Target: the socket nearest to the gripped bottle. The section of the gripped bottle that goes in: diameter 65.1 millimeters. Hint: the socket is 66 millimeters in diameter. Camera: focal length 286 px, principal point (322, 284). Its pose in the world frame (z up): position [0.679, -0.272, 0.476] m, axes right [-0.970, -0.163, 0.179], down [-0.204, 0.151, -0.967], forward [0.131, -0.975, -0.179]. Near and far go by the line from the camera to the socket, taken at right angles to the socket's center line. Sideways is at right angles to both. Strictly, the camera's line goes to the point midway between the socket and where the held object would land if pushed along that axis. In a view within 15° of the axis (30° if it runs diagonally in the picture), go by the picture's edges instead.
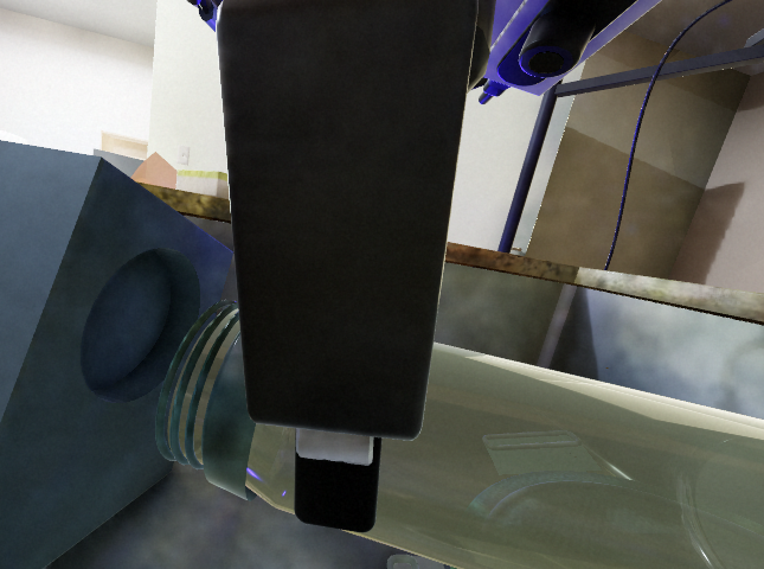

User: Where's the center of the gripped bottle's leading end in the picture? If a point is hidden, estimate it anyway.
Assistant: (209, 373)
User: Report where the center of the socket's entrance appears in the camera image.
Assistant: (155, 323)
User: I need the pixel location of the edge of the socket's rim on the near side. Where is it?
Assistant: (94, 301)
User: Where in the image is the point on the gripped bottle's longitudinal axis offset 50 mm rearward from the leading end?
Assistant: (327, 405)
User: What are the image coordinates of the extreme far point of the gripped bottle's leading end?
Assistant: (235, 375)
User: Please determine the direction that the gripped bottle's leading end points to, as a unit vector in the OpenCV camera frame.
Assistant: [-0.97, -0.21, 0.13]
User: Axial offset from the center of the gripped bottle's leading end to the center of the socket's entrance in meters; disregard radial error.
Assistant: 0.030 m
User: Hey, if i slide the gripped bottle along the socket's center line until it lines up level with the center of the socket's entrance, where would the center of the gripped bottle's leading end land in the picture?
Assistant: (143, 355)
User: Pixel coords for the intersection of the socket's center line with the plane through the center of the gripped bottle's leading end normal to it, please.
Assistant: (219, 339)
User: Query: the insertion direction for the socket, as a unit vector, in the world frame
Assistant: [1.00, 0.00, 0.00]
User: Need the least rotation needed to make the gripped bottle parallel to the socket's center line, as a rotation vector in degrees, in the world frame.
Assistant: [0, 1, 0]
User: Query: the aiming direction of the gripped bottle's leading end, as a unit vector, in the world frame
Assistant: [1.00, 0.00, 0.01]
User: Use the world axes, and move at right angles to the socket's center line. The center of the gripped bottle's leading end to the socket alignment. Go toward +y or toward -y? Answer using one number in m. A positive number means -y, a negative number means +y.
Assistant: 0.006
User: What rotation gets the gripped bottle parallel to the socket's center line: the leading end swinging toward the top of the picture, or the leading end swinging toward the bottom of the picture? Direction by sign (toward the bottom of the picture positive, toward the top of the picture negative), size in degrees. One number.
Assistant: 0
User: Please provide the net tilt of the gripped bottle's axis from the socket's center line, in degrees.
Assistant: 1°
